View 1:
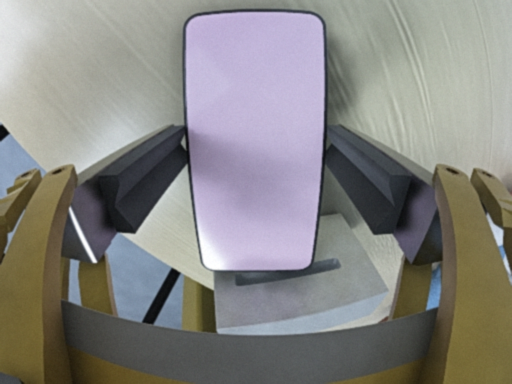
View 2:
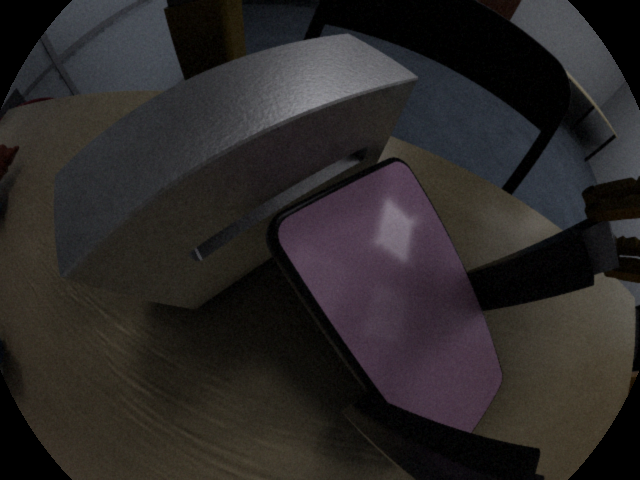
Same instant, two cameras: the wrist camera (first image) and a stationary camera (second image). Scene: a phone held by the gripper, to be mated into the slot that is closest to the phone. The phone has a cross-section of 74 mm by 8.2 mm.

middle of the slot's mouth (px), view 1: (290, 272)
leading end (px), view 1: (257, 269)
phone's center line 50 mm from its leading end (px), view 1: (256, 200)
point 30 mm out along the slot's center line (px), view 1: (294, 243)
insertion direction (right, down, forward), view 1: [0.01, 0.83, 0.56]
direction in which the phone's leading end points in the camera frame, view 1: [0.01, 0.94, 0.35]
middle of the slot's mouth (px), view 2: (287, 197)
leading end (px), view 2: (341, 181)
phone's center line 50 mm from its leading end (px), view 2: (407, 290)
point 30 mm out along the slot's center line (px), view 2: (342, 267)
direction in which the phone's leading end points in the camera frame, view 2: [-0.53, -0.85, -0.01]
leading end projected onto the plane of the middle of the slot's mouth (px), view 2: (335, 174)
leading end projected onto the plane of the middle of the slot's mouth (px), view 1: (257, 273)
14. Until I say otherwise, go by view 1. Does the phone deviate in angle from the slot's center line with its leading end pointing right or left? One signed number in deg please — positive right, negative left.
1
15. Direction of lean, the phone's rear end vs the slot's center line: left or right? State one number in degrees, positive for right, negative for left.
-1
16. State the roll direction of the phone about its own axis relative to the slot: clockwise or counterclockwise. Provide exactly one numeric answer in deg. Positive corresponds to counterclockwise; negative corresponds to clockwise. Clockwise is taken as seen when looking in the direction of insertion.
-9
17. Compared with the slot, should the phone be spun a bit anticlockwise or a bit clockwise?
anticlockwise
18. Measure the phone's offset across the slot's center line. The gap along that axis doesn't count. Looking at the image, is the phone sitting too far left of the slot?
Yes
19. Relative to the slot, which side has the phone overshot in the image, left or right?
Left
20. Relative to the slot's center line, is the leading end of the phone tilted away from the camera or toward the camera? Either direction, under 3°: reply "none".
toward
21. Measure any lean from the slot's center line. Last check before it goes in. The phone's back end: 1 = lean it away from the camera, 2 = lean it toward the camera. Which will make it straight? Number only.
2
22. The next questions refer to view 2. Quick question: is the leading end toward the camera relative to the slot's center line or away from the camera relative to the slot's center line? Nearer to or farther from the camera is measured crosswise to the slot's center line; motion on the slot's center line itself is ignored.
away
